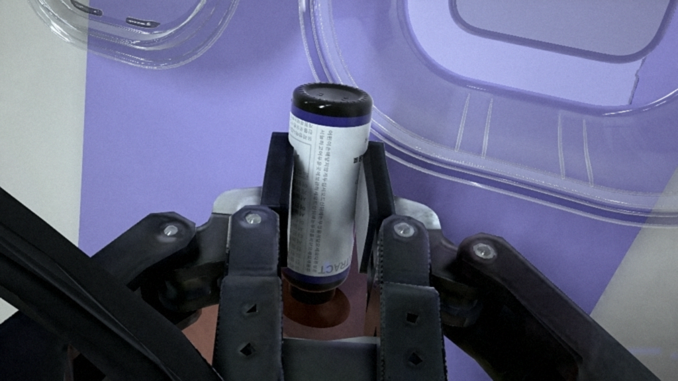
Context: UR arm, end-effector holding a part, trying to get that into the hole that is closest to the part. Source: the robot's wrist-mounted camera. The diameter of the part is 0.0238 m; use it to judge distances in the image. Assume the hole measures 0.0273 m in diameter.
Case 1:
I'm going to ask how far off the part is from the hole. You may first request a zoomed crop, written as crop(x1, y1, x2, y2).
crop(180, 10, 550, 380)
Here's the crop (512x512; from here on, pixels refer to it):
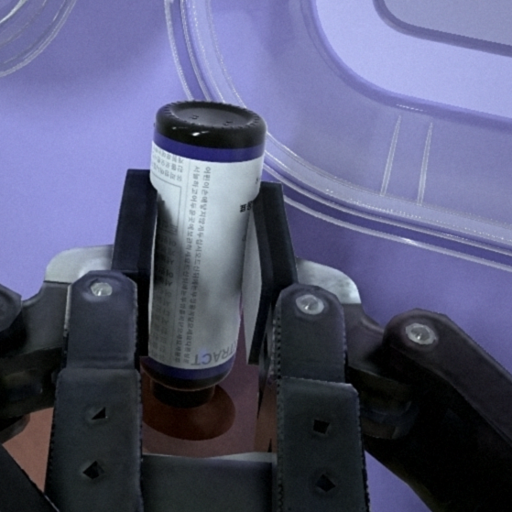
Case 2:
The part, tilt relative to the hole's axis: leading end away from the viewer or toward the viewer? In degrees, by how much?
away, 1°
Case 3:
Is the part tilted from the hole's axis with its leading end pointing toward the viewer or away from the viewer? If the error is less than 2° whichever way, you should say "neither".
neither
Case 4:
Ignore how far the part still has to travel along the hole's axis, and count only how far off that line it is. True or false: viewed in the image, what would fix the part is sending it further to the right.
True
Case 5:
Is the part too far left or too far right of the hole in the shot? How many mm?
Left, 1.0 mm
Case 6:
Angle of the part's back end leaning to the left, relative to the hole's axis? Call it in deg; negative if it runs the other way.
8
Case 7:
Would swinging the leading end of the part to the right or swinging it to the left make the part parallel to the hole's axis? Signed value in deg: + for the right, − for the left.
-8
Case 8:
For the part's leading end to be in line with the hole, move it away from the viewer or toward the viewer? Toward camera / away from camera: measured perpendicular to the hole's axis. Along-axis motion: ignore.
toward
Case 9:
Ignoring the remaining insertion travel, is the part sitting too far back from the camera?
Yes.
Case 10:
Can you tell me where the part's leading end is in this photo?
(182, 387)
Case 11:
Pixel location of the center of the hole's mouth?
(182, 401)
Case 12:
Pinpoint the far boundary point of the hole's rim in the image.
(191, 371)
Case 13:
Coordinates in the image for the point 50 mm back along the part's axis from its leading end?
(202, 202)
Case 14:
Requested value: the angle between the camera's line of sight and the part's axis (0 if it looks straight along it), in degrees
53°
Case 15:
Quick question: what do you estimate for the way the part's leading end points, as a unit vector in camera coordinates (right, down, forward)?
[-0.11, 0.89, 0.43]
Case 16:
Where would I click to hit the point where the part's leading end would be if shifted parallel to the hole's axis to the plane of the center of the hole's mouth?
(180, 395)
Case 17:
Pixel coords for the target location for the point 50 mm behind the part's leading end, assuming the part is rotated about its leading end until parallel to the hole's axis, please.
(234, 208)
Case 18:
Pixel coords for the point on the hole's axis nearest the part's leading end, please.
(184, 394)
